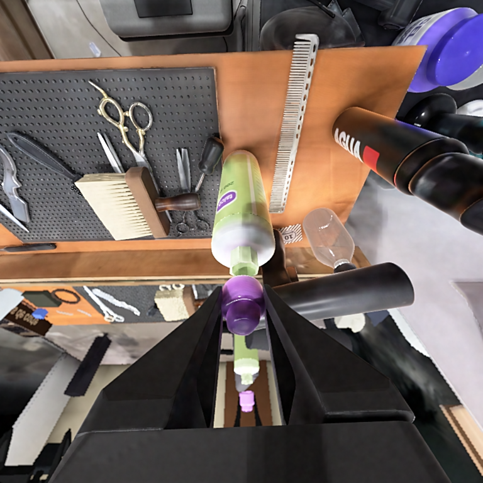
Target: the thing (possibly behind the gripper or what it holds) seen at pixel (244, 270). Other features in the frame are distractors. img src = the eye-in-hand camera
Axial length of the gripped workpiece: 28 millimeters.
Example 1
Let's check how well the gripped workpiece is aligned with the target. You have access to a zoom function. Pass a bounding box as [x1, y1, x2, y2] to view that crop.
[190, 240, 300, 350]
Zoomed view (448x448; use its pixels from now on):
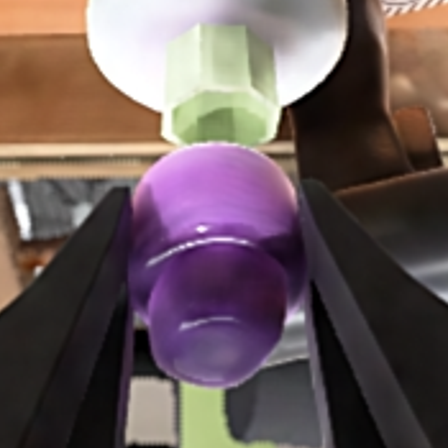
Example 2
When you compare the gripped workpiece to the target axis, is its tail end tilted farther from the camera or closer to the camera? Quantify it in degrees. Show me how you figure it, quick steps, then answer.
If it were straight, the gripped workpiece would be seen about 59° from end-on
It's seen about 42° from end-on
Its tail end leans 59 - 42 = 17° closer to the camera, so its leading end points farther from the camera
Final answer: 17 deg closer
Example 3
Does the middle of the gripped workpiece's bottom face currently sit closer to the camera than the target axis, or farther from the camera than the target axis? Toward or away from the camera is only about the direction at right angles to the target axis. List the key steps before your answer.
Leading end at (213, 205), target at (220, 122)
Gap along the axis ≈ 15.9 mm
Pushed straight on, it lands at (212, 128)
Its miss has a component of 5.6 px farther from the camera
Scale that way ≈ 3.34 px/mm
Offset = 5.6 / 3.34 = 1.7 mm
Final answer: Farther
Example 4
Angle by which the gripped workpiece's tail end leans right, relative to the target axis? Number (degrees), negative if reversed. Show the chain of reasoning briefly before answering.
Leading end at (213, 205)
20 mm back along its center line: (219, 301)
If it were straight, that would be at (216, 325)
The difference has a component of 3.4 px right
At about 6.84 px/mm, that's 3.4 / 6.84 = 0.5 mm
Its tail end leans asin(0.5 / 20) = 1° that way, so its leading end points left
Final answer: 1
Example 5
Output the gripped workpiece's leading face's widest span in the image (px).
164
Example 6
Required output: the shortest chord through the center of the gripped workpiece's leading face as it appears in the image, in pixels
126
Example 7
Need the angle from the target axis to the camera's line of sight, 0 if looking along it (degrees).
53
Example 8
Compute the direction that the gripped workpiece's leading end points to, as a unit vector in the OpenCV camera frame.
[-0.03, -0.45, 0.89]
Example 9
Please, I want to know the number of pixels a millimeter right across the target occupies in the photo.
5.5
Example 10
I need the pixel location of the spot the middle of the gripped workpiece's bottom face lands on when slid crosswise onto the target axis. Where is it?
(222, 200)
